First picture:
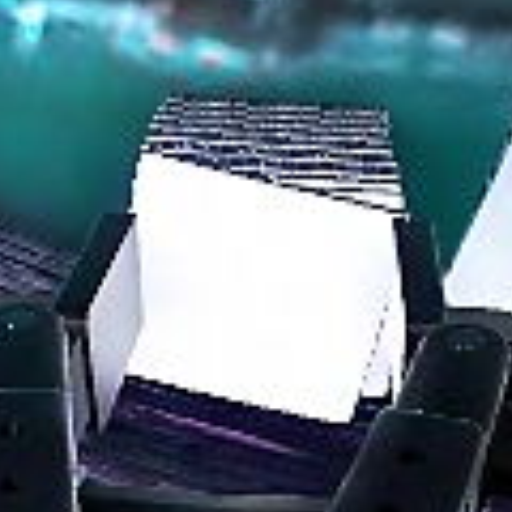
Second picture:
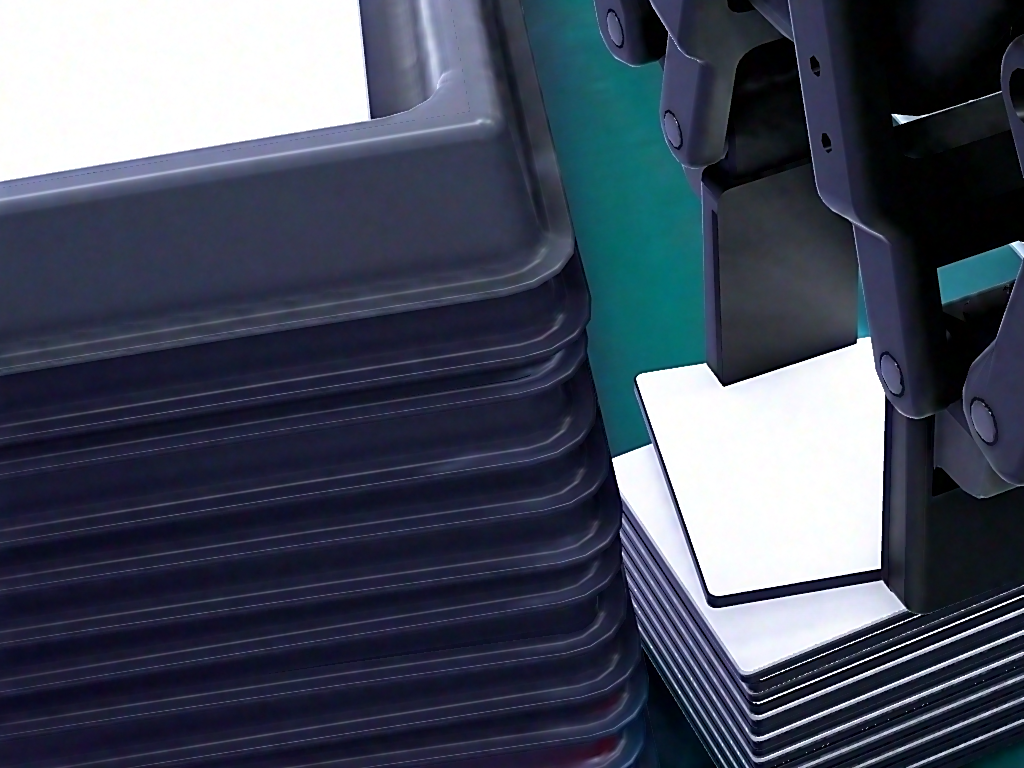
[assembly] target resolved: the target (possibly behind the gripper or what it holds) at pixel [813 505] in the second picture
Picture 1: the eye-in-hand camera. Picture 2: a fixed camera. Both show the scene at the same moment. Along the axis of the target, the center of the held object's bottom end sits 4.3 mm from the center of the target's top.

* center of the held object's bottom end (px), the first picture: x=251, y=292
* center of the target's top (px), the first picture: x=265, y=296
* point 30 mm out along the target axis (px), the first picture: x=246, y=398
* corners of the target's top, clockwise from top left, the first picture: x=131, y=177, x=405, y=194, x=387, y=398, x=143, y=380
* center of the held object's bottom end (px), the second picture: x=826, y=466
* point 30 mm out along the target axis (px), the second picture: x=798, y=341
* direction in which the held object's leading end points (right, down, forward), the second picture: [0.06, 0.77, 0.63]
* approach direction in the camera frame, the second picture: [0.15, 0.76, 0.64]
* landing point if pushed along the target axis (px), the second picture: x=828, y=488
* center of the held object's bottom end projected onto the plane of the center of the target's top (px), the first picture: x=254, y=280
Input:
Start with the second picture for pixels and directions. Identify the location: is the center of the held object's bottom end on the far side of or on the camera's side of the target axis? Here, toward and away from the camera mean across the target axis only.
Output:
far side
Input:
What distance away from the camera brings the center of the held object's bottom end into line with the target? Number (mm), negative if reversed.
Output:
-3
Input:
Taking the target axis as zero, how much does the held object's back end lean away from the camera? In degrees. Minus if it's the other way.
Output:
1
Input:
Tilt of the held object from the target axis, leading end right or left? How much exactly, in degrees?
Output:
5 degrees left
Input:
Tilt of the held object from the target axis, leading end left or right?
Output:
left
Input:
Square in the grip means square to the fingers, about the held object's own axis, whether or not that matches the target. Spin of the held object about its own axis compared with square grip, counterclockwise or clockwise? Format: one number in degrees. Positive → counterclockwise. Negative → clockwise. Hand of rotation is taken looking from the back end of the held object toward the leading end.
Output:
-13
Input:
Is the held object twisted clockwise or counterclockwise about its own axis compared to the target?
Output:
clockwise
